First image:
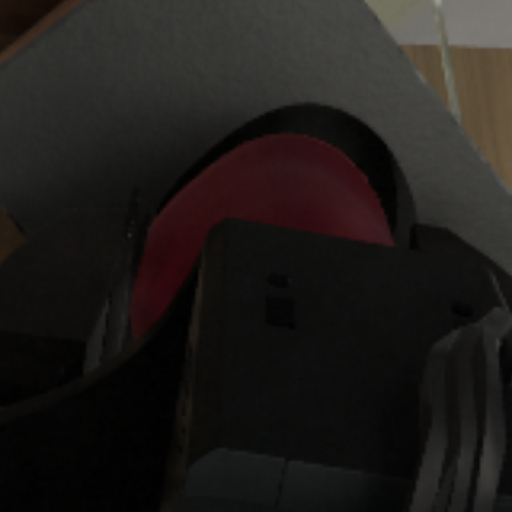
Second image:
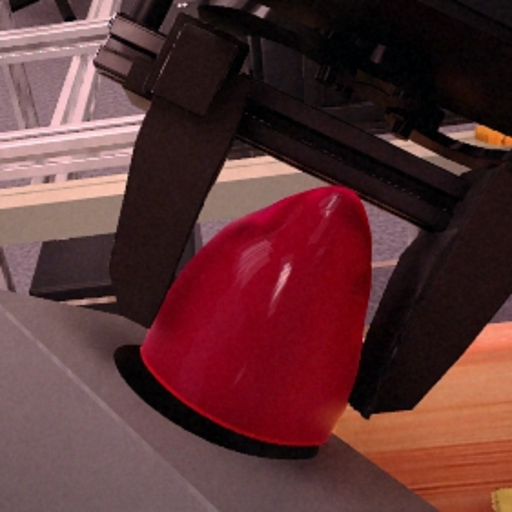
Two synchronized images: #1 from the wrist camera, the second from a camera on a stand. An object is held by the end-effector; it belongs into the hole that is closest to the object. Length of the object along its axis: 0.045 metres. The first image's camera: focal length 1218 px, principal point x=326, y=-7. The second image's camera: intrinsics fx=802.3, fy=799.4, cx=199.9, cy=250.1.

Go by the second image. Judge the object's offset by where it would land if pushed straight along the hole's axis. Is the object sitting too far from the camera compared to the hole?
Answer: Yes
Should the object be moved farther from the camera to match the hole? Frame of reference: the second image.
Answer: No
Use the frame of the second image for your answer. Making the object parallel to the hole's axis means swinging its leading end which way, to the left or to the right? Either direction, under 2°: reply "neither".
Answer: neither
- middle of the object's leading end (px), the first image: x=271, y=267
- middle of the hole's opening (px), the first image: x=291, y=244
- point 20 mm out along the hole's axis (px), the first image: x=299, y=287
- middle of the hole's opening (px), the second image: x=213, y=401
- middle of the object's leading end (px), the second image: x=231, y=392
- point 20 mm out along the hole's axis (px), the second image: x=258, y=308
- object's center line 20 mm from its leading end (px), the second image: x=276, y=301
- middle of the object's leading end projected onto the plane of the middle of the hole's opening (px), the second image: x=227, y=401
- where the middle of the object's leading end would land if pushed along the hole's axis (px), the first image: x=270, y=263
